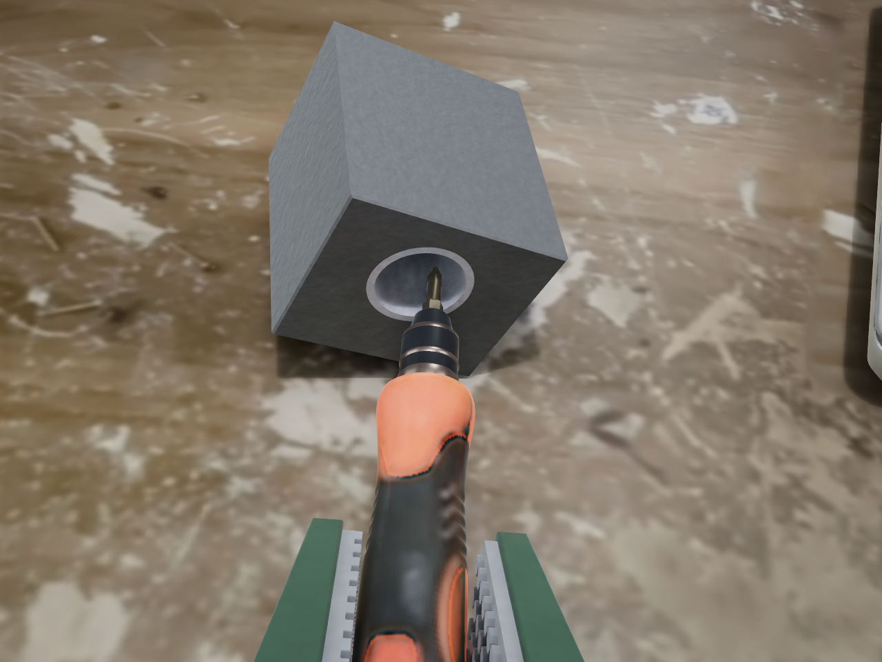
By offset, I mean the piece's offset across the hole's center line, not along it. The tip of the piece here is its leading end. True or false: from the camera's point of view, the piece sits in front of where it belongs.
True
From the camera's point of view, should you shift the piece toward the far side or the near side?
The far side
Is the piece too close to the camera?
Yes.
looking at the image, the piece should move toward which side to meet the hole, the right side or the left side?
the left side
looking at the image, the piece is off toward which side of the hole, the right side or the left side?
the right side
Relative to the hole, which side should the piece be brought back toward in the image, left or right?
Left
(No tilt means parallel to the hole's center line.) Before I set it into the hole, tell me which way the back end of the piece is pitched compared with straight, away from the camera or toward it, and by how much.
Away from the camera by 1.6°
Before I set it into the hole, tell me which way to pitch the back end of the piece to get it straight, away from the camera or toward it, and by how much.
Toward the camera by 1.6°
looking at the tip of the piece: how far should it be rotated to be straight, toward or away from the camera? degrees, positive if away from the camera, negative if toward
+1.6°
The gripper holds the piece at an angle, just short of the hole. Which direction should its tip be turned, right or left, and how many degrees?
Left, 10.3 degrees
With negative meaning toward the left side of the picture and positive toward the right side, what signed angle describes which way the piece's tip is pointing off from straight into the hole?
+10.3°
